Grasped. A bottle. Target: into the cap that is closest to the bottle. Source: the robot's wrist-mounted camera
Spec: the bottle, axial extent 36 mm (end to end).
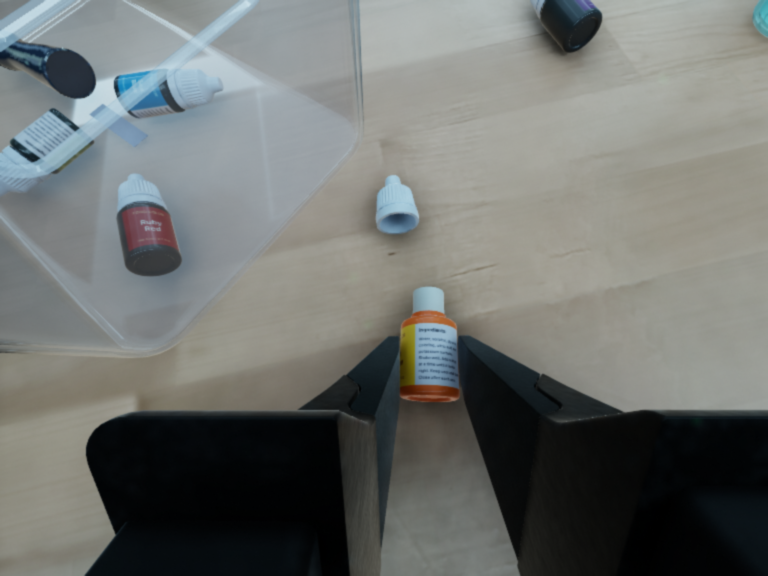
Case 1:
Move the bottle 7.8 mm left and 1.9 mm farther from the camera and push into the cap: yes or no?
No. Swing the bottle's tail end 7° right and 6° farther from the camera, pivoting on its leading end. Then make that move, and push it straight in.

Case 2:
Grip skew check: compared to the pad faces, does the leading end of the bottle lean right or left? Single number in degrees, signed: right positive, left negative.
3

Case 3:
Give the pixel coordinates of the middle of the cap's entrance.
[397, 223]

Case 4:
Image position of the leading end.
[428, 293]

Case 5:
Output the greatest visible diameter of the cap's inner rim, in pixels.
36

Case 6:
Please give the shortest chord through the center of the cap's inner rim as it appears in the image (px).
19

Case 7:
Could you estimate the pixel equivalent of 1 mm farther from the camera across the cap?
1.3

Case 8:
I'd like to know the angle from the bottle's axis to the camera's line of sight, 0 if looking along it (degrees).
65

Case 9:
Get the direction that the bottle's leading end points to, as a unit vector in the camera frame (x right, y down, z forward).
[0.05, -0.90, 0.43]

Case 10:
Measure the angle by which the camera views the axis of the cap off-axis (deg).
59

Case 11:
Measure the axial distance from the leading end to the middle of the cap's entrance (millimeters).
31.1

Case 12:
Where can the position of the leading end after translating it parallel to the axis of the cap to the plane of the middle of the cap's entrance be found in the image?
[417, 218]

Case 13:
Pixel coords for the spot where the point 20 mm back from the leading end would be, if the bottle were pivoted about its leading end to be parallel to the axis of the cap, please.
[436, 349]
